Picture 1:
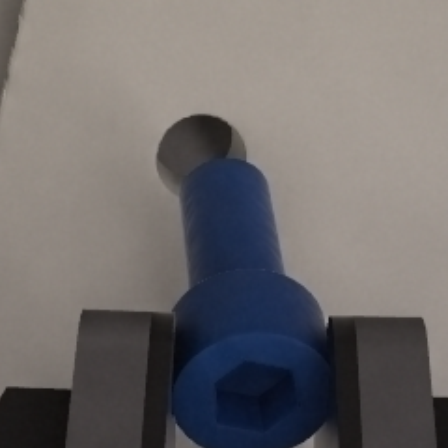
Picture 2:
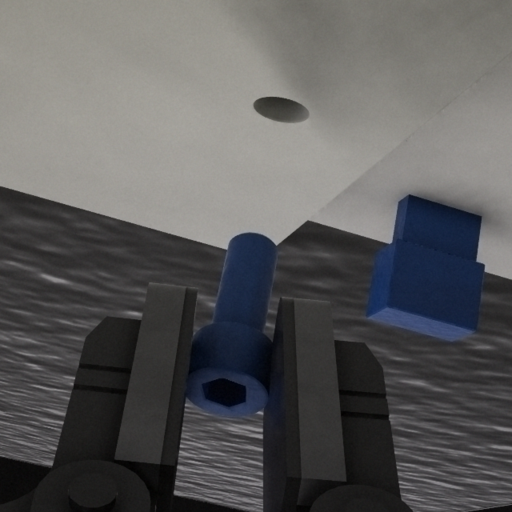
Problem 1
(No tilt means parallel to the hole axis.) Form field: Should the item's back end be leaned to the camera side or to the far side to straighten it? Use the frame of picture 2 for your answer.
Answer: The back end should be leaned 21° to the far side.

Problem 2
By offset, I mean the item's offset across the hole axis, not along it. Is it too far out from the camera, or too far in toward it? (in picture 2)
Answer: Too far out from the camera, 1.7 mm.
